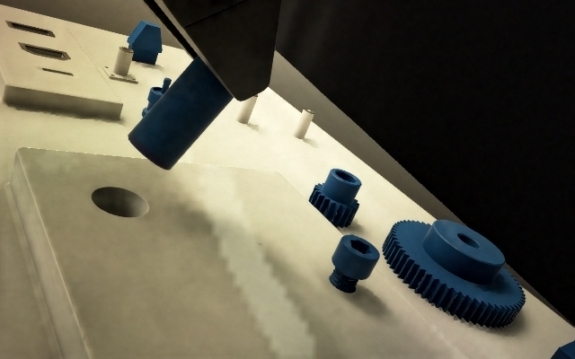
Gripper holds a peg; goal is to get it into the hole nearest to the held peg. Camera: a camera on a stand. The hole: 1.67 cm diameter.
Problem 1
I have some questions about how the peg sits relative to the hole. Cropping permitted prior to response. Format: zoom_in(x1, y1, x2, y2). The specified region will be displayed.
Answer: zoom_in(50, 0, 330, 280)
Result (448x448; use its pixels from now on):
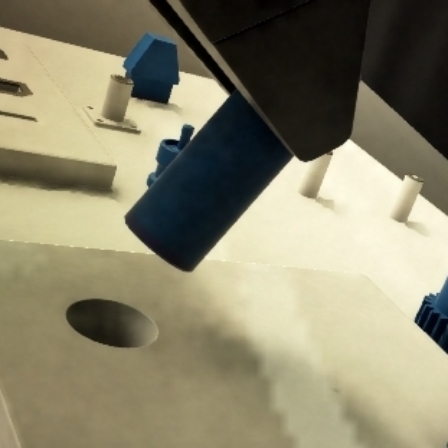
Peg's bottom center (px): [157, 245]
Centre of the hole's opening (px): [113, 322]
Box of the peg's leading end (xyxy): [122, 217, 190, 274]
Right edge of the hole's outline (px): [157, 334]
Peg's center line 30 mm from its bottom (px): [263, 125]
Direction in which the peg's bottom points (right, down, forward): [-0.67, 0.74, 0.04]
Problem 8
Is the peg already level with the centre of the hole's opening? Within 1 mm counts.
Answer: No
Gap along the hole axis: 15.8 mm
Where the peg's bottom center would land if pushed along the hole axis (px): [135, 316]
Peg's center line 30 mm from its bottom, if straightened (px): [204, 95]
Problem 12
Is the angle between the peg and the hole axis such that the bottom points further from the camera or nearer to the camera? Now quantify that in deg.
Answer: Nearer, 12°
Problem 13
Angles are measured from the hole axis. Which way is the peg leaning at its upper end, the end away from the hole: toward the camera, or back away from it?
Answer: Back away from it
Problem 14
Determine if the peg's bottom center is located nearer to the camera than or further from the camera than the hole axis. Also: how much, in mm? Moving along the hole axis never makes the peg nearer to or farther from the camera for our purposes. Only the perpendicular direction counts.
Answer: Further, 4.4 mm
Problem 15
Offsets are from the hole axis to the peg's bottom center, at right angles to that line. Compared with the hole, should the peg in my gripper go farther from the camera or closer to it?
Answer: It should go closer to the camera.
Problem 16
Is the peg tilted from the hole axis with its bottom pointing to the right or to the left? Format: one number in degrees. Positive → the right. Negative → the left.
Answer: -23
